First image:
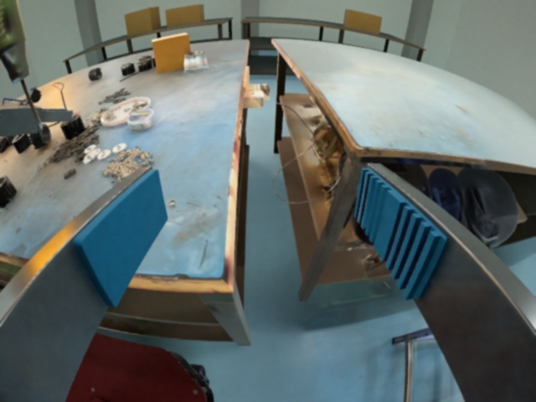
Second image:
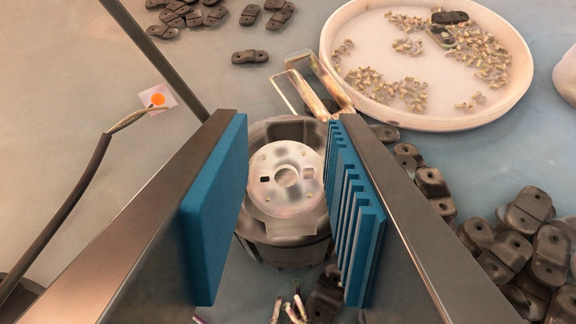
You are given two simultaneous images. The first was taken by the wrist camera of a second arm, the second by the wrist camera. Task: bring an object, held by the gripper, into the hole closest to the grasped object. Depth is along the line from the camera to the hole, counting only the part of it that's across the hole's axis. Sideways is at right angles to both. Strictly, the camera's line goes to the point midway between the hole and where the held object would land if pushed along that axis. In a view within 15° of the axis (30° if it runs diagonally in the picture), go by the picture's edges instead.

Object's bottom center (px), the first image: (67, 119)
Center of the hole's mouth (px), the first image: (69, 119)
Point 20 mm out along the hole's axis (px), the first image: (66, 111)
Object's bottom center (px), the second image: (285, 178)
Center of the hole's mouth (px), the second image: (287, 171)
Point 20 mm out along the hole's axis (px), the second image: (284, 135)
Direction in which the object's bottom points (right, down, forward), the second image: [-0.01, 0.44, 0.90]
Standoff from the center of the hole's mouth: 2 mm
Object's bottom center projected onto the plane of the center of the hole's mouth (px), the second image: (286, 182)
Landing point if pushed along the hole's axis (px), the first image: (68, 120)

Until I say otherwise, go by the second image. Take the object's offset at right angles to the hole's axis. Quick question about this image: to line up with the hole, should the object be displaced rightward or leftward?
It should be displaced rightward.

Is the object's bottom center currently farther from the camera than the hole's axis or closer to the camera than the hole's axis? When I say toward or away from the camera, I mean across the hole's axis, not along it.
Closer

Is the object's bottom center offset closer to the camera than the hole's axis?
Yes

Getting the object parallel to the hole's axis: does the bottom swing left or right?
Right

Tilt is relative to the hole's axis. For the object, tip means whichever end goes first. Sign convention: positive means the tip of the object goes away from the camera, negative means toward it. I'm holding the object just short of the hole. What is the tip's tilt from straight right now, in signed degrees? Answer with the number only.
6

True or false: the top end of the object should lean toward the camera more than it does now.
False

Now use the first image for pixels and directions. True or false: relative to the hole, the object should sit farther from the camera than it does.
True
